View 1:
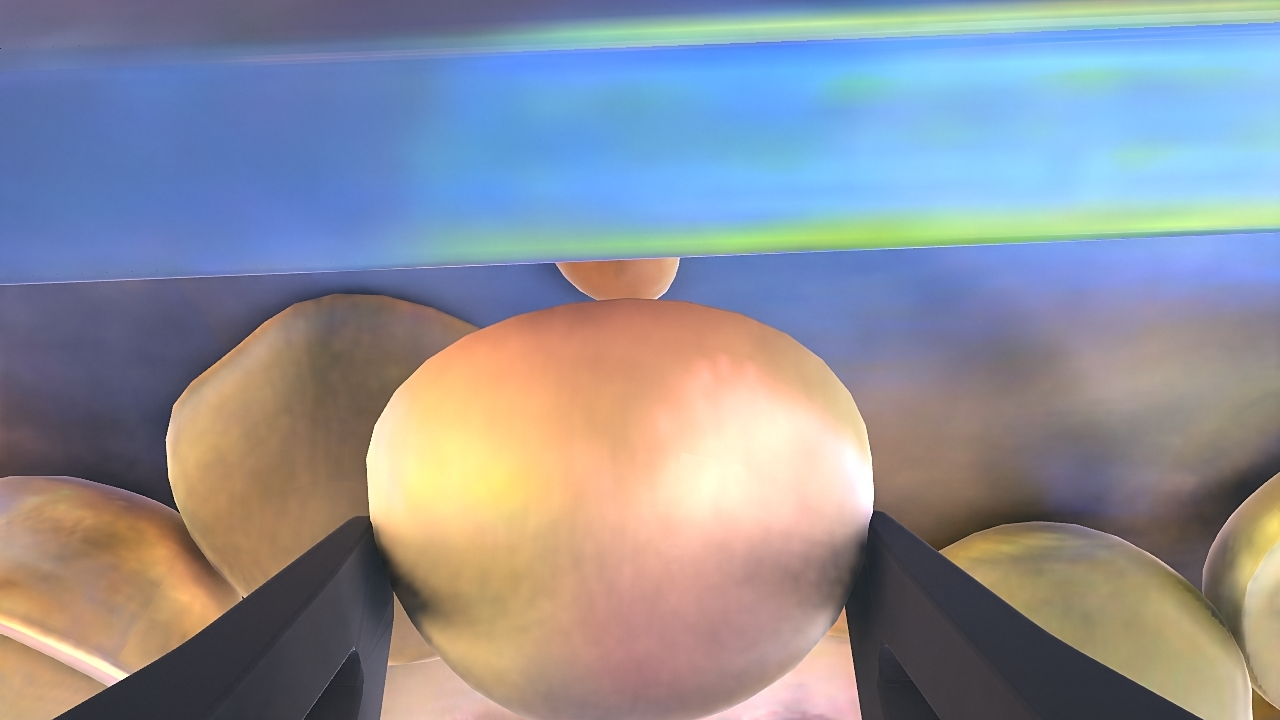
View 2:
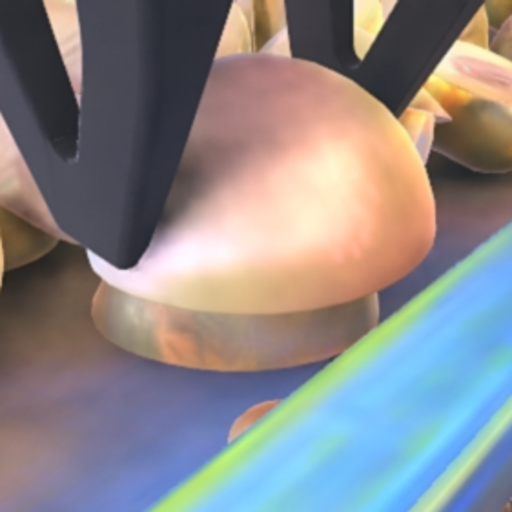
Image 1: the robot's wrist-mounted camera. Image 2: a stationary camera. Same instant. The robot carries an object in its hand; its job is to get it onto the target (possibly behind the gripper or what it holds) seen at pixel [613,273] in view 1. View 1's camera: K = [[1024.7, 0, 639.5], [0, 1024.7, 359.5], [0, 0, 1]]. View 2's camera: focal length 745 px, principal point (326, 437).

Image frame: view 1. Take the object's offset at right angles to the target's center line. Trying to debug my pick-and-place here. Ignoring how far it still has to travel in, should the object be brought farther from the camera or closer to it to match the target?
Closer
